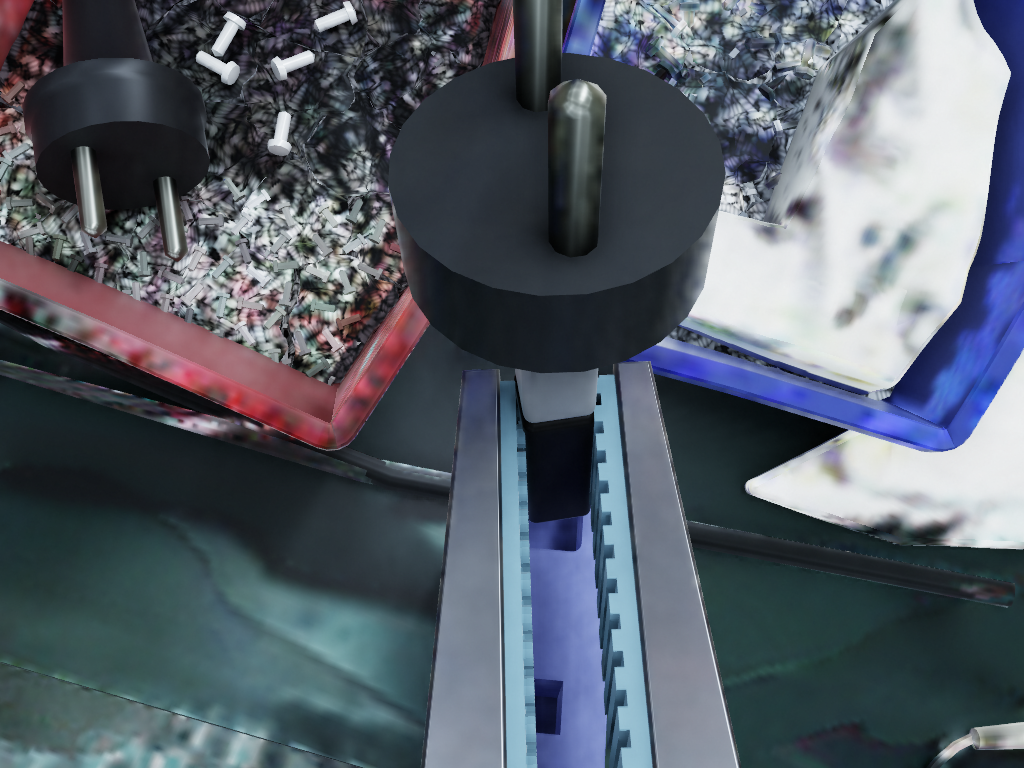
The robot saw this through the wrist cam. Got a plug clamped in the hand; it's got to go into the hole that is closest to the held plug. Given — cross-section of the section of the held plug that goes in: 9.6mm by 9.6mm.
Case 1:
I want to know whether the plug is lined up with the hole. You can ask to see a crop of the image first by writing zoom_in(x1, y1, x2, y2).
zoom_in(410, 330, 710, 630)
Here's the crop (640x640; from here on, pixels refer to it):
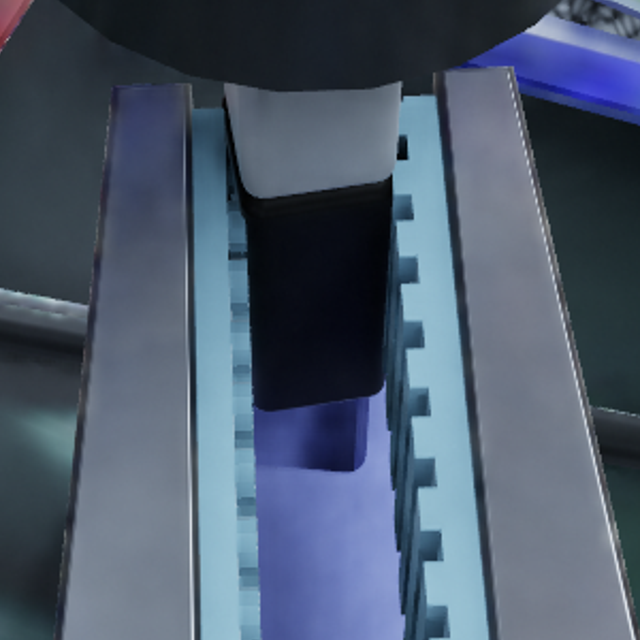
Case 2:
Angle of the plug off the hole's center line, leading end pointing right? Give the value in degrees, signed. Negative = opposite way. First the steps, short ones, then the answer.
Leading end at [308, 349]
30 mm back along its center line: [309, 114]
If it were straight, that would be at [345, 154]
The difference has a component of 43.4 px left
At about 17.09 px/mm, that's 43.4 / 17.09 = 2.5 mm
Its back end leans asin(2.5 / 30) = 5° that way, so its leading end points right
Answer: +5
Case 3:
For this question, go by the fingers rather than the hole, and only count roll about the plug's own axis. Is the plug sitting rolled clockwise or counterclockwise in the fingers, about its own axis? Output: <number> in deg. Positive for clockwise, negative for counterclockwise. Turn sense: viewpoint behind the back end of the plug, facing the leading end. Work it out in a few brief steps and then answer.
Across its leading end, its midline runs from [241, 359] to [375, 339]
Square in the fingers, that would run from [240, 351] to [376, 347]
So it's rolled about 7° counterclockwise
Answer: -7
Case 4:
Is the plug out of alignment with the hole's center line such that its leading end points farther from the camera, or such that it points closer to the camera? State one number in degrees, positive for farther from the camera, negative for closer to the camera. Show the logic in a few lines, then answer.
Leading end at [308, 349]
30 mm back along its center line: [309, 114]
If it were straight, that would be at [345, 154]
The difference has a component of 33.8 px farther from the camera
At about 15.04 px/mm, that's 33.8 / 15.04 = 2.2 mm
Its back end leans asin(2.2 / 30) = 4° that way, so its leading end points closer to the camera
Answer: -4
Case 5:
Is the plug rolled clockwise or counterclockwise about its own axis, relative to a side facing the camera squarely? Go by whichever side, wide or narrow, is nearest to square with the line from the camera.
counterclockwise
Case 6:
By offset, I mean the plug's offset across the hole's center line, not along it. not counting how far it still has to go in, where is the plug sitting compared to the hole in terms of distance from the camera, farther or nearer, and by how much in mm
nearer, 3.0 mm
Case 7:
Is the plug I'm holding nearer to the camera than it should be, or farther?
It's nearer than it should be.
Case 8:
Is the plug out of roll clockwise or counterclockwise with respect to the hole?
counterclockwise
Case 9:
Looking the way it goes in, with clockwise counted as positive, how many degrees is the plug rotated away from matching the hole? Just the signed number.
-13
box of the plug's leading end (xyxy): [230, 280, 388, 421]
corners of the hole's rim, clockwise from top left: [230, 325], [372, 338], [365, 474], [218, 460]
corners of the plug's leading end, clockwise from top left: [230, 300], [363, 280], [388, 400], [251, 421]
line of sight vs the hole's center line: 21 deg
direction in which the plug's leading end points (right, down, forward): [0.03, 0.55, 0.83]
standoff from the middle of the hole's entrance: 17.4 mm
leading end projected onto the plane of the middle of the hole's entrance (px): [292, 434]
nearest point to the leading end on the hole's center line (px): [313, 310]
